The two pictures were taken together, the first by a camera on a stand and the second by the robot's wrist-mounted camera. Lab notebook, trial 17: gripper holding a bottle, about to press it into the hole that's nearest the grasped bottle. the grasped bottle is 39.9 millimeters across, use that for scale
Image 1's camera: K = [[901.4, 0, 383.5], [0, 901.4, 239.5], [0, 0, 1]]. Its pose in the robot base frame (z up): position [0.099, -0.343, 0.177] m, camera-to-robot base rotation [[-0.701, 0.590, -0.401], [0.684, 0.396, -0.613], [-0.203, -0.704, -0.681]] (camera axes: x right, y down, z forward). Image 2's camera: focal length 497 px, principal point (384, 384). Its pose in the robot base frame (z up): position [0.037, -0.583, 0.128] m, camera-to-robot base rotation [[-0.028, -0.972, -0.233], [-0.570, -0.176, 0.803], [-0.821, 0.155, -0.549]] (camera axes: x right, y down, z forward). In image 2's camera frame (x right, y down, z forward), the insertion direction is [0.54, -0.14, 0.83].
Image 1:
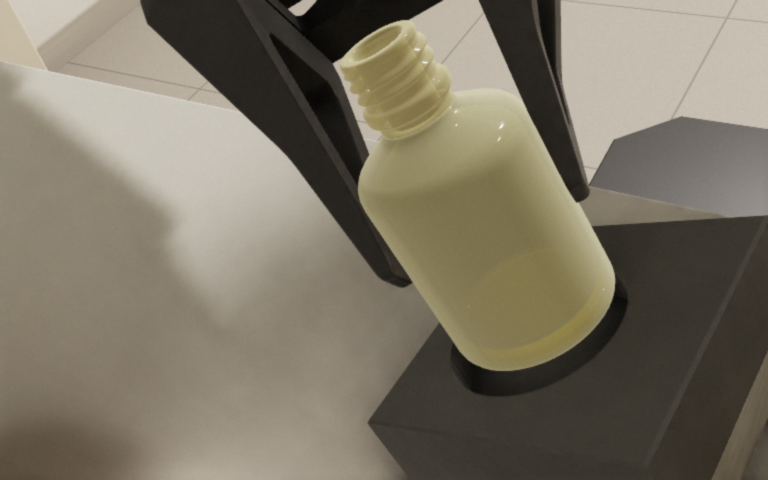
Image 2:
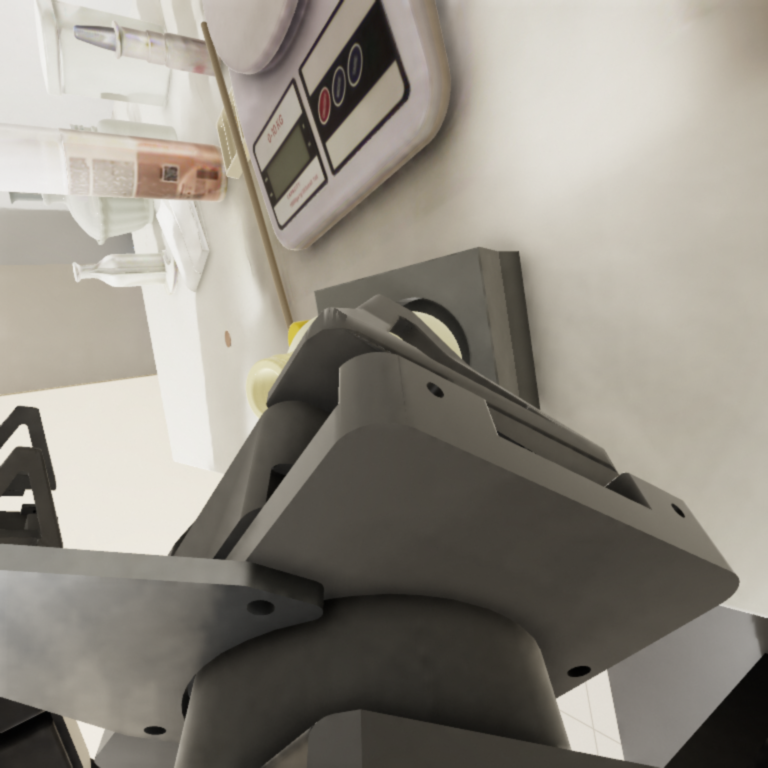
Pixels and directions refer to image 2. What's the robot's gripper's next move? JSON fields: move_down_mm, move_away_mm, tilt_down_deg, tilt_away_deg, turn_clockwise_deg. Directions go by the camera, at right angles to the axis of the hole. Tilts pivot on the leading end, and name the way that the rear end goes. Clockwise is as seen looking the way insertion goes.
{"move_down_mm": -3.1, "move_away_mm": 0.5, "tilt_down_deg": 1, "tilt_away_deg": -1, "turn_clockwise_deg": 0}
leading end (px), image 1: (536, 311)
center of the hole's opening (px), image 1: (535, 324)
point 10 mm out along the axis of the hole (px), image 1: (516, 292)
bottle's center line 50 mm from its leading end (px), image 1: (433, 140)
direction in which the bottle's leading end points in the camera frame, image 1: [0.50, 0.74, 0.44]
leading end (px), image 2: (415, 365)
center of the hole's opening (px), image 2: (414, 357)
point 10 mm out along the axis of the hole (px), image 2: (401, 360)
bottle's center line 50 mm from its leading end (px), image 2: (329, 381)
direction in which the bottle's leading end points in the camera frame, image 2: [0.55, -0.12, 0.82]
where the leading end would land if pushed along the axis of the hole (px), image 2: (417, 365)
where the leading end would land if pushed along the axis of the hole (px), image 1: (538, 314)
